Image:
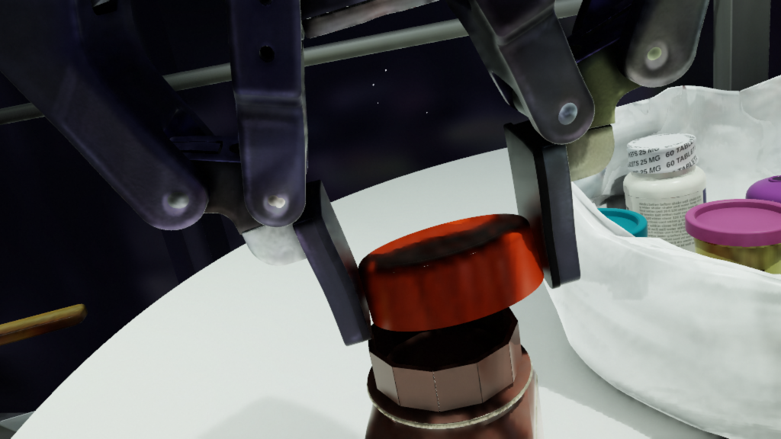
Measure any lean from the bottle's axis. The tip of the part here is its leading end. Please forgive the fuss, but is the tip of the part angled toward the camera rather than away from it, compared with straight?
Yes
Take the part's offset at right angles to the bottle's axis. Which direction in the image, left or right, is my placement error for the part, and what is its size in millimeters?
Right, 5.2 mm
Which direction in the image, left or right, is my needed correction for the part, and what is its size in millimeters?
Left, 5.2 mm
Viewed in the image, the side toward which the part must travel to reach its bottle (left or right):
Left
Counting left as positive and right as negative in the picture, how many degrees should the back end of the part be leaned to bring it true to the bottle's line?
-6°
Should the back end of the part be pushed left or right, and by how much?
Right, 6°
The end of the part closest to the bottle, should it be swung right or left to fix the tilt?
It should be swung left.
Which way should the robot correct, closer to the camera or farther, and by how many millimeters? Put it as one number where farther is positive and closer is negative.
-2.8 mm
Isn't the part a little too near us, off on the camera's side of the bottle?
No
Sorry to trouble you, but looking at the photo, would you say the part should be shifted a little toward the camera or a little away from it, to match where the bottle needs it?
toward
